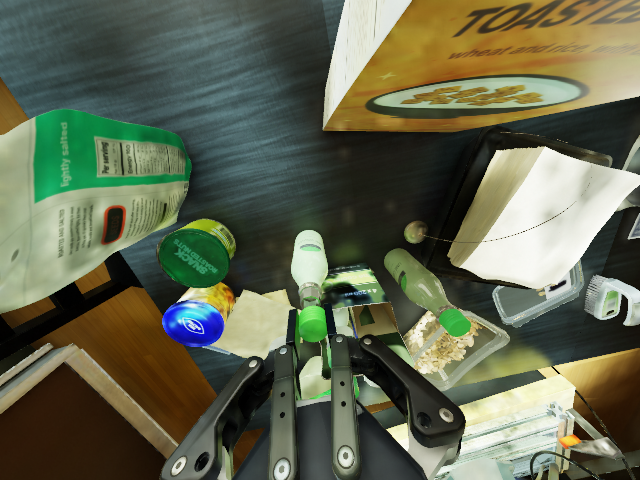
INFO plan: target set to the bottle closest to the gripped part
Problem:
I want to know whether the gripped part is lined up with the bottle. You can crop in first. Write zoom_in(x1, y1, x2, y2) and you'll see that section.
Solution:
zoom_in(270, 270, 370, 370)
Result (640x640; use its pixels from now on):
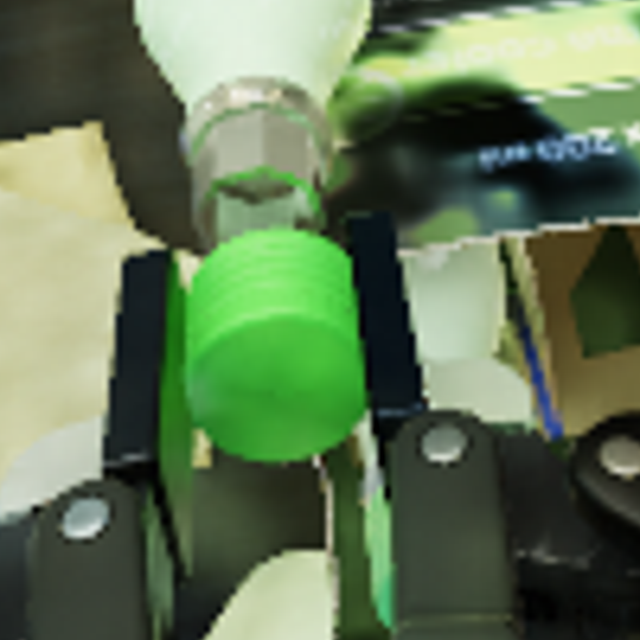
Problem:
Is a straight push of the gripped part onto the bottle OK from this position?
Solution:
No. Move the gripped part 2.1 mm left and 2.2 mm toward the camera. Then guide it straight on.
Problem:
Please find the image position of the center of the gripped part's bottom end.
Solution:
[276, 295]
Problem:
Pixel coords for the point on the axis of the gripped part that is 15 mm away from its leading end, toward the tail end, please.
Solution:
[278, 375]
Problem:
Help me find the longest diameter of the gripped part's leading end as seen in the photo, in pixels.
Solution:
177 px
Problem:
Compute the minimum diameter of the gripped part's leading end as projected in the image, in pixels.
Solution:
142 px
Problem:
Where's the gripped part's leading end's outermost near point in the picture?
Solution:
[273, 222]
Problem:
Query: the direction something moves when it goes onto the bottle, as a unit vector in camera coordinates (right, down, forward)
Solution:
[-0.06, -0.36, 0.93]
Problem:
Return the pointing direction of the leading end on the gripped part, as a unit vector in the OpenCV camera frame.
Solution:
[-0.06, -0.34, 0.94]
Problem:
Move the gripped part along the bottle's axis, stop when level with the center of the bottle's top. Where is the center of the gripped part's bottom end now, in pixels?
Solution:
[273, 232]
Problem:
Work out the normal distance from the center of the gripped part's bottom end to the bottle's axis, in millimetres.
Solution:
3.1 mm
